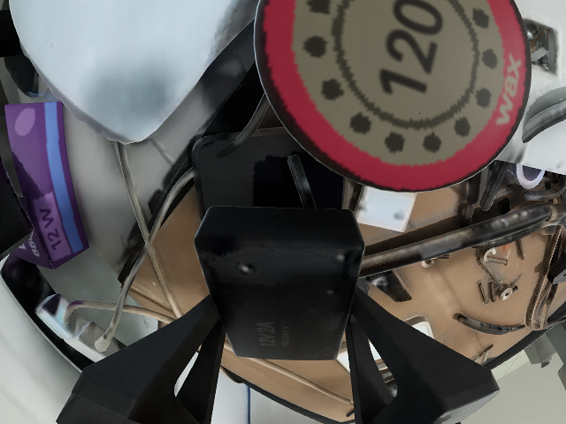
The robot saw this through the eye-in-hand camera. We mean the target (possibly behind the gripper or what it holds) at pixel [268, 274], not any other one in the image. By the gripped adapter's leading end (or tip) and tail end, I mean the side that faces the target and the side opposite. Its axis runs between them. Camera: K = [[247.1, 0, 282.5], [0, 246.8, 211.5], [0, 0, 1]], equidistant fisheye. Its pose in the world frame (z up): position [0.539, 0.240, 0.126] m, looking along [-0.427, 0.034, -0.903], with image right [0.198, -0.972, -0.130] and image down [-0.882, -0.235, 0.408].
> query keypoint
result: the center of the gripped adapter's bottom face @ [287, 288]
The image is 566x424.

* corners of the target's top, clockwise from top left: [186, 135], [347, 132], [322, 354], [227, 344]
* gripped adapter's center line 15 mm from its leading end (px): [286, 314]
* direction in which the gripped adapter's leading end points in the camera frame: [0.02, -0.56, 0.83]
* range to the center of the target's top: 14.5 cm
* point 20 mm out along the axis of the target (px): [261, 297]
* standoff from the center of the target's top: 23 mm
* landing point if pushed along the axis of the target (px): [292, 261]
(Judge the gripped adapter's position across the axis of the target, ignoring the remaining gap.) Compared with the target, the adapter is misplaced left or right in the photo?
Right
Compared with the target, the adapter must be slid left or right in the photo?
Left
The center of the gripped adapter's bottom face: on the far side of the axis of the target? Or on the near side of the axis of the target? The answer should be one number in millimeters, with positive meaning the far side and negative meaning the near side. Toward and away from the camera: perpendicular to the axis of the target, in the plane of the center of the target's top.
-13
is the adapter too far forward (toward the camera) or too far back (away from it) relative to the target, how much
too far forward, 13 mm
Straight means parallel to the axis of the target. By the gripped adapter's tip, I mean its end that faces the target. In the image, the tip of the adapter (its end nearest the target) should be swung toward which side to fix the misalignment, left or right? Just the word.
right
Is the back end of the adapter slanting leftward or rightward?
It slants rightward.
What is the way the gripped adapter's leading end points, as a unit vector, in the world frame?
[0.15, 0.14, -0.98]
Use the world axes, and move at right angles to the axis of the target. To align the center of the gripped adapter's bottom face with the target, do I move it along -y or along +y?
+y
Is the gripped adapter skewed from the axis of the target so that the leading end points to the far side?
no
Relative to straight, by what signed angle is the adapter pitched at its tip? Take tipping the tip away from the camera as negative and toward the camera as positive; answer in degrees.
+8.7°
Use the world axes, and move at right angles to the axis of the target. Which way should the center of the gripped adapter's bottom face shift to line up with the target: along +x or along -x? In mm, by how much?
13 mm -x
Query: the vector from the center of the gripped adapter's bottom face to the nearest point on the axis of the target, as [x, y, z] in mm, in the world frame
[-13.0, 11.2, 0.0]
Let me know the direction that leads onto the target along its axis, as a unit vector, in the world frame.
[0.00, 0.00, -1.00]
